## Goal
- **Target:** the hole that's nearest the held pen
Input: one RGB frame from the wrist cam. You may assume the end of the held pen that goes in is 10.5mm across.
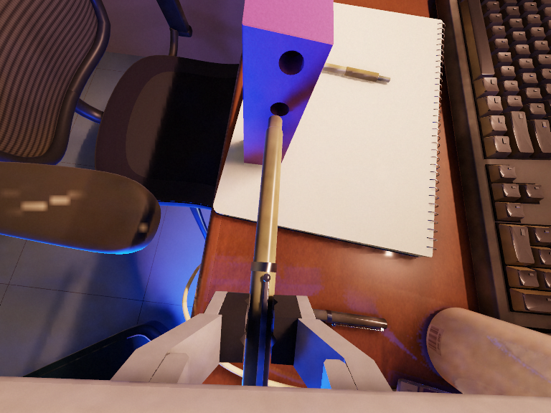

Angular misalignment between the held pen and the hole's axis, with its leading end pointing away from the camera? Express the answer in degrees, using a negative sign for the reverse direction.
7.0
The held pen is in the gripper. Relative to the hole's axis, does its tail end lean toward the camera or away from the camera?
Toward
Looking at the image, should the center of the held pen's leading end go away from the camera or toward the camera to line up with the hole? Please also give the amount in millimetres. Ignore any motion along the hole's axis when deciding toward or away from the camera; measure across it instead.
Toward, 4.0 mm
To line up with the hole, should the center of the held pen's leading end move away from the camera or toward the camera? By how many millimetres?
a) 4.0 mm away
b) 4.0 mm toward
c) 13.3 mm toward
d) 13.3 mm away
b
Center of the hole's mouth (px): (279, 109)
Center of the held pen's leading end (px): (275, 120)
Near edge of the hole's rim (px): (280, 102)
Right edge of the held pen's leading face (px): (282, 120)
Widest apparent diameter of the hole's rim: 19 px
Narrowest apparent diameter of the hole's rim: 14 px
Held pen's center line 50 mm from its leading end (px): (269, 193)
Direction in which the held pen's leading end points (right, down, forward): [0.06, -0.94, 0.34]
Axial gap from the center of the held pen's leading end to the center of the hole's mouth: 4.5 mm
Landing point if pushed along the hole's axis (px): (275, 113)
